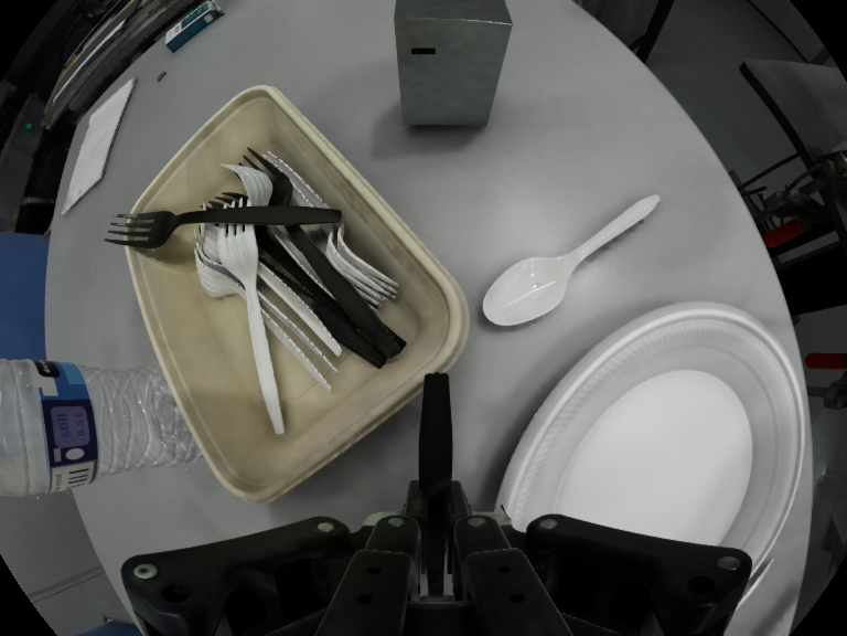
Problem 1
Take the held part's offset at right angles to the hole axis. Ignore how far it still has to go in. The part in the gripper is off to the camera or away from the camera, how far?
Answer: To the camera, 2.8 mm.
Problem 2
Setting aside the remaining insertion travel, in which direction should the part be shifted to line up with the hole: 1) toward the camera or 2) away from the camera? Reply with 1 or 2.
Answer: 2
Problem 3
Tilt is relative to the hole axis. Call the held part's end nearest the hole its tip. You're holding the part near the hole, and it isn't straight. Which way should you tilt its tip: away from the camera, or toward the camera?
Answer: away
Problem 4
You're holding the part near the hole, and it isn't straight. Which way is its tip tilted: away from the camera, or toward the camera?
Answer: toward
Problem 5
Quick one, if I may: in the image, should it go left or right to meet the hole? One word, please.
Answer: left
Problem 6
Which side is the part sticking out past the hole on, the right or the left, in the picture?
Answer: right
